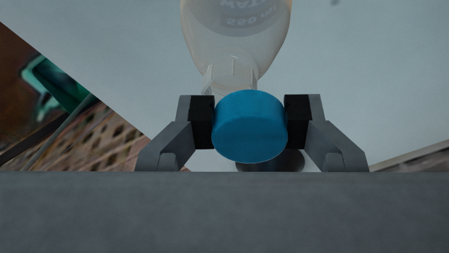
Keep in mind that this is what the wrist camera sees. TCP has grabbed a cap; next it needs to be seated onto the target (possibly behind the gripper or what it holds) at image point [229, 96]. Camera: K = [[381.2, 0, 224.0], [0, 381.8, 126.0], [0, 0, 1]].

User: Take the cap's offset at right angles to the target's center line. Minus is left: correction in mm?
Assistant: -9 mm

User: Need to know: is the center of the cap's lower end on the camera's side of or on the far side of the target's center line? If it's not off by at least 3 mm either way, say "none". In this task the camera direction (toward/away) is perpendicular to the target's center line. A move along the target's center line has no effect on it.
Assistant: none
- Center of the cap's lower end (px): (249,114)
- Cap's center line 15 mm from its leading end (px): (249,141)
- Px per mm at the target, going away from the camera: 1.6
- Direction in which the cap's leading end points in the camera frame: [0.04, -0.74, 0.67]
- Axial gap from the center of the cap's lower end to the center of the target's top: 12 mm
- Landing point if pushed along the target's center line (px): (249,95)
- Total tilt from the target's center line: 1°
